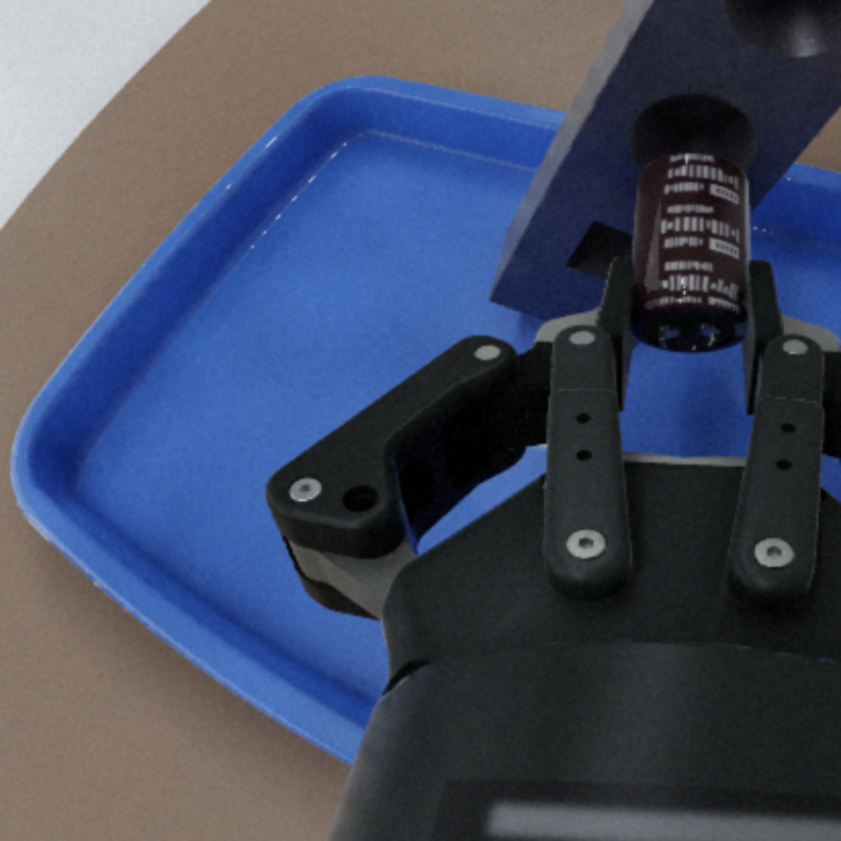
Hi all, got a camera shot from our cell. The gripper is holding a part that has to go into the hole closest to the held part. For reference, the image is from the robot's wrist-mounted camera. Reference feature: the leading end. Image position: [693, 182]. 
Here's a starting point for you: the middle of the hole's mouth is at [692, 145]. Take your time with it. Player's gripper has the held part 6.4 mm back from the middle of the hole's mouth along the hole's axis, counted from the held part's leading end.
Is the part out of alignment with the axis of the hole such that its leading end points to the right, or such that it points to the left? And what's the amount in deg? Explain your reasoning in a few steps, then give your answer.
Leading end at [693, 182]
30 mm back along its center line: [690, 281]
If it were straight, that would be at [689, 267]
The difference has a component of 1.8 px to the right
At about 4.06 px/mm, that's 1.8 / 4.06 = 0.4 mm
Its back end leans asin(0.4 / 30) = 1° that way, so its leading end points to the left
=> 1° left

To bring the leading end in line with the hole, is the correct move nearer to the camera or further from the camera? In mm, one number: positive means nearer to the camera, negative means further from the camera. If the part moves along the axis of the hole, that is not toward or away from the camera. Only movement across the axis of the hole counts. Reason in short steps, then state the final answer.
Leading end at [693, 182], hole at [692, 145]
Gap along the axis ≈ 6.4 mm
Pushed straight in, it lands at [693, 166]
Its miss has a component of 20.8 px further from the camera
Scale that way ≈ 2.75 px/mm
Offset = 20.8 / 2.75 = 7.6 mm
=> 7.6

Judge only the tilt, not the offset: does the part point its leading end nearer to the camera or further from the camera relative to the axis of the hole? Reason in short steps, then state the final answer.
Leading end at [693, 182]
30 mm back along its center line: [690, 281]
If it were straight, that would be at [689, 267]
The difference has a component of 16.2 px further from the camera
At about 2.59 px/mm, that's 16.2 / 2.59 = 6.3 mm
Its back end leans asin(6.3 / 30) = 12° that way, so its leading end points nearer to the camera
=> Nearer
